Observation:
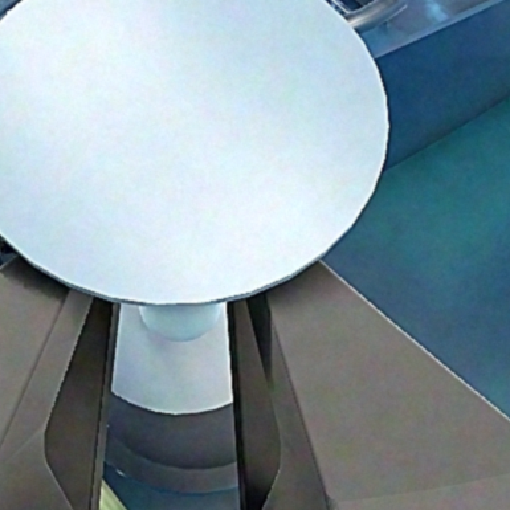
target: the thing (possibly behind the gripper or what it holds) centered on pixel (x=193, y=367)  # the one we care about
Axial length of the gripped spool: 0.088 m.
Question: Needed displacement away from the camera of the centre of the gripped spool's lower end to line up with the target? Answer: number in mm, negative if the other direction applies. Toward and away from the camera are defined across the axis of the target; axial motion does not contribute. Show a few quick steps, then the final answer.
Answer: Lower end at (180, 305), target at (193, 367)
Gap along the axis ≈ 35.8 mm
Pushed straight in, it lands at (179, 348)
Its miss has a component of 18.5 px further from the camera
Scale that way ≈ 3.08 px/mm
Offset = 18.5 / 3.08 = 6.0 mm
=> -6.0
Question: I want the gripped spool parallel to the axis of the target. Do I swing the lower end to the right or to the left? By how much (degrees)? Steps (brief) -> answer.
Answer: Lower end at (180, 305)
50 mm back along its center line: (178, 222)
If it were straight, that would be at (181, 203)
The difference has a component of 1.6 px to the left
At about 5.59 px/mm, that's 1.6 / 5.59 = 0.3 mm
Its top leans asin(0.3 / 50) = 0° that way
=> 0°
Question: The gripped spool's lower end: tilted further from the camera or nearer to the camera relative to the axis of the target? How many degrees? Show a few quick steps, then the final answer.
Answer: Lower end at (180, 305)
50 mm back along its center line: (178, 222)
If it were straight, that would be at (181, 203)
The difference has a component of 19.0 px nearer to the camera
At about 4.74 px/mm, that's 19.0 / 4.74 = 4.0 mm
Its top leans asin(4.0 / 50) = 5° that way, so its lower end points further from the camera
=> further, 5°
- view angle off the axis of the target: 16°
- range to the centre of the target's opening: 18.8 cm
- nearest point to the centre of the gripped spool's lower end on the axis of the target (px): (197, 328)
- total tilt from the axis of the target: 5°
